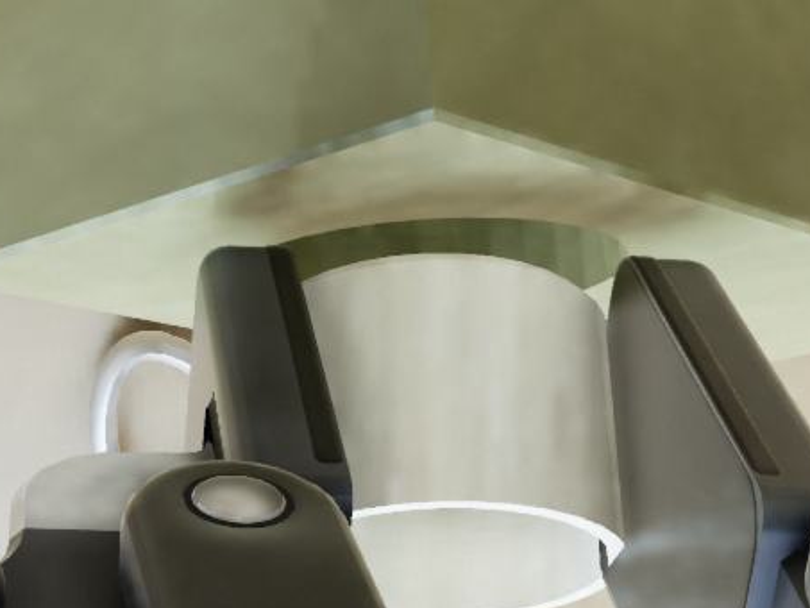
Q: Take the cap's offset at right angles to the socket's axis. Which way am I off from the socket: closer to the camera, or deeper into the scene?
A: Closer to the camera.

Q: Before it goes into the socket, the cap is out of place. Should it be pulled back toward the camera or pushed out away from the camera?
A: Pushed out

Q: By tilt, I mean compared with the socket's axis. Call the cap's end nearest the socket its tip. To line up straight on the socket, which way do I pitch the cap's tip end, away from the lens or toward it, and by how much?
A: Toward the lens, 11°

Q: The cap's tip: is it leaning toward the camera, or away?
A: away
